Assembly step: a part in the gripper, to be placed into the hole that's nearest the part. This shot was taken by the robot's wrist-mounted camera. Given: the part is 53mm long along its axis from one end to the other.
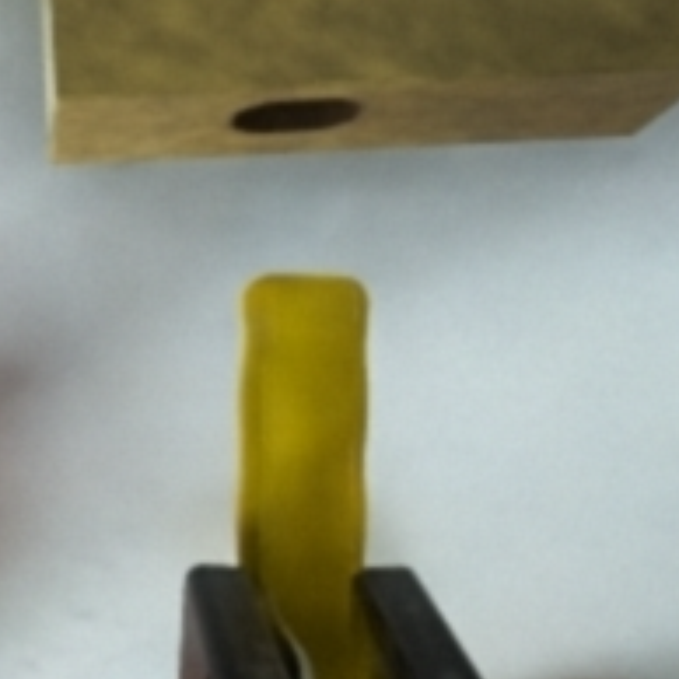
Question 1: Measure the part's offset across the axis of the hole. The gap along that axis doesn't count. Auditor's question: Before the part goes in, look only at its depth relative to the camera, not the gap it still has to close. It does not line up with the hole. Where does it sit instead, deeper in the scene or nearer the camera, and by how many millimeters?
Nearer the camera, 8.4 mm
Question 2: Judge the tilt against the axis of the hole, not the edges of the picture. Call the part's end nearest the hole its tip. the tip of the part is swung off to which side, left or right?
right
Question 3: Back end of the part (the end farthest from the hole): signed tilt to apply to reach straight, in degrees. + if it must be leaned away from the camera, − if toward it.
-6.4°
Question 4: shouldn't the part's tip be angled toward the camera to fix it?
no
